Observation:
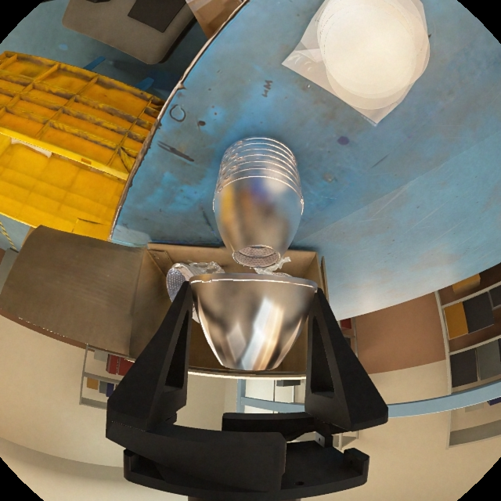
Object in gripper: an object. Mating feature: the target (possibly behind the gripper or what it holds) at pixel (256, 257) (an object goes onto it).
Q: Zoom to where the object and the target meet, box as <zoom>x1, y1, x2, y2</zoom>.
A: <zoom>180, 150, 390, 360</zoom>
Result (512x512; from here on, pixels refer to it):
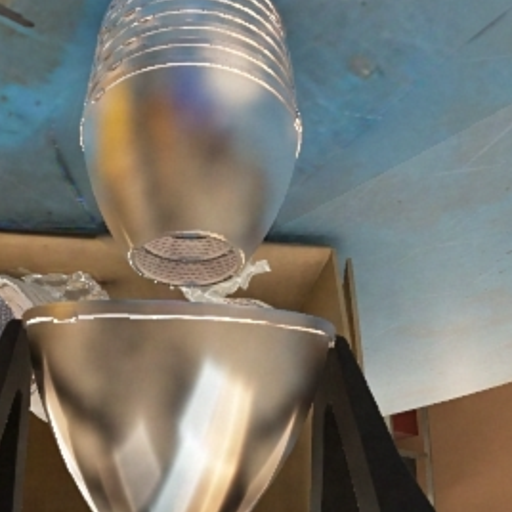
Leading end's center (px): [178, 328]
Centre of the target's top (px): [186, 262]
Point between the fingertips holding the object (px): [177, 337]
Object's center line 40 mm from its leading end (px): [170, 501]
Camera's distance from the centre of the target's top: 15.1 cm
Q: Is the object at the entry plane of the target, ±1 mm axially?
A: No
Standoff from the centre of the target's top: 25.7 mm
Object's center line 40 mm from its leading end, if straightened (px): [170, 504]
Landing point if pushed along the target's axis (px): [182, 233]
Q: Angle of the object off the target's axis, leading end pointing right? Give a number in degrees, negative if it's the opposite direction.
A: 0
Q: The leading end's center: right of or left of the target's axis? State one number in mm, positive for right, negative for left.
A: -1.5
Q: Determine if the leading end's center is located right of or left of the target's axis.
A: Left
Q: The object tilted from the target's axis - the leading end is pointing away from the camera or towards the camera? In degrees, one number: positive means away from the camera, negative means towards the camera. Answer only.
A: -14
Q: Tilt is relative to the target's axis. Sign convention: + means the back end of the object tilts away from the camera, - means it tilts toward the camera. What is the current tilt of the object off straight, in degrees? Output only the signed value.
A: +14
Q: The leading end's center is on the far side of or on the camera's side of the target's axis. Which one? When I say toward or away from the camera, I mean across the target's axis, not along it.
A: Camera's side
